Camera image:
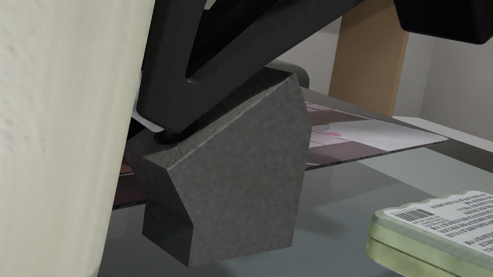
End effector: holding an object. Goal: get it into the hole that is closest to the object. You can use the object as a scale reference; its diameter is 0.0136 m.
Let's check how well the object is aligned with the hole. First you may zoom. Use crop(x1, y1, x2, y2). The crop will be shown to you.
crop(120, 40, 240, 160)
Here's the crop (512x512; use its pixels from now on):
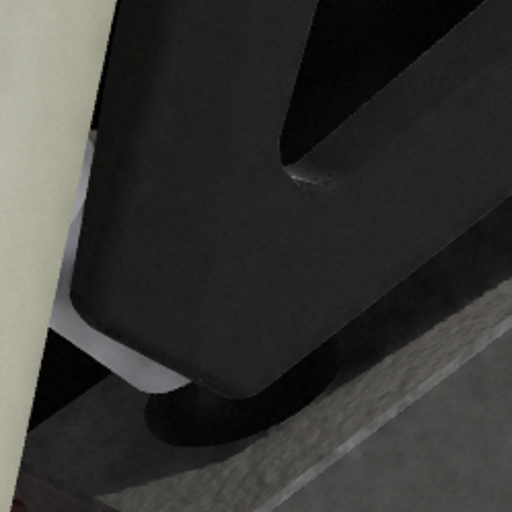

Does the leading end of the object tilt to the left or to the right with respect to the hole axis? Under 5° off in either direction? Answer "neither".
right

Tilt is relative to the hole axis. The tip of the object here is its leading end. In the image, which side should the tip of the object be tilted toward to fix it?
Left

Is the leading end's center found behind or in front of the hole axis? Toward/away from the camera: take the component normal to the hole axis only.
in front

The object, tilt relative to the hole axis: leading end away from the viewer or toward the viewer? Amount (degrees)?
9° away
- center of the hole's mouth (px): (243, 381)
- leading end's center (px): (191, 309)
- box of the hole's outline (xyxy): [144, 320, 343, 447]
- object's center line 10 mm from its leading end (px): (86, 235)
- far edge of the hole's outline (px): (222, 337)
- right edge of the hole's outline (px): (342, 337)
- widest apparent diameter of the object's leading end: 191 px
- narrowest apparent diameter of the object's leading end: 102 px
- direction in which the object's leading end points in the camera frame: [0.62, 0.47, 0.63]
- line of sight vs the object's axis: 59°
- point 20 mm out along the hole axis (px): (134, 145)
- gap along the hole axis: 0.0078 m
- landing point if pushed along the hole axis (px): (233, 398)
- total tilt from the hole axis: 27°
